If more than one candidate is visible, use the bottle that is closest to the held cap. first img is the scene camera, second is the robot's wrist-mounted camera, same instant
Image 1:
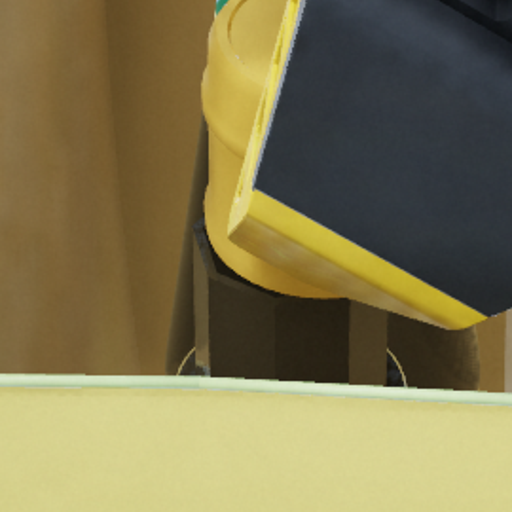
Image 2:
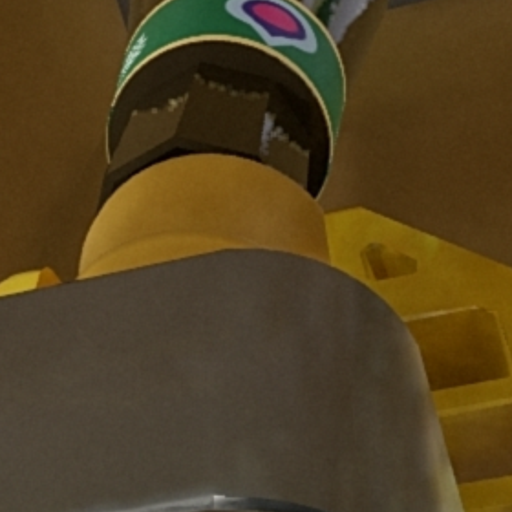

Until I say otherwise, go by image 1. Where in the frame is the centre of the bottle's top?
[291, 237]
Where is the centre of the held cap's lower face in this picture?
[323, 219]
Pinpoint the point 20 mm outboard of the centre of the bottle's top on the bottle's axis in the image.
[290, 129]
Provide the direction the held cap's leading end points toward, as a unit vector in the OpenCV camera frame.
[-0.01, 0.76, 0.65]
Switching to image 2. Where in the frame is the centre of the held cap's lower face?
[213, 275]
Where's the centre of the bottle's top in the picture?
[194, 238]
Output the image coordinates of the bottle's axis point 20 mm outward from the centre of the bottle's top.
[174, 316]
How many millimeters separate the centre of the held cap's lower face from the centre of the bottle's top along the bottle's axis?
2.3 mm
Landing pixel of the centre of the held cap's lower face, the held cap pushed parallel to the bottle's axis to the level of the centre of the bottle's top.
[215, 267]
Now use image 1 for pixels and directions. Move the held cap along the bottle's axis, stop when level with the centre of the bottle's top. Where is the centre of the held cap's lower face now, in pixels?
[323, 231]
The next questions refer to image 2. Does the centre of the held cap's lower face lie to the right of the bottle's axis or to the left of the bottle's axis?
Right
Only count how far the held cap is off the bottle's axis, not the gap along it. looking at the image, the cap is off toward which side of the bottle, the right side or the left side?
the right side
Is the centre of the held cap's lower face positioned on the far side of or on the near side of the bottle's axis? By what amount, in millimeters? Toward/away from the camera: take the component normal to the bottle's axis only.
3.2 mm to the far side
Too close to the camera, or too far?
Too far.
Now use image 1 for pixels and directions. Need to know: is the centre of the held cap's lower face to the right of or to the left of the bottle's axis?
Right
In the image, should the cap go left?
Yes
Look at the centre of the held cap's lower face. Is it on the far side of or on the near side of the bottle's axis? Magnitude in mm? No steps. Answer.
1.3 mm to the far side
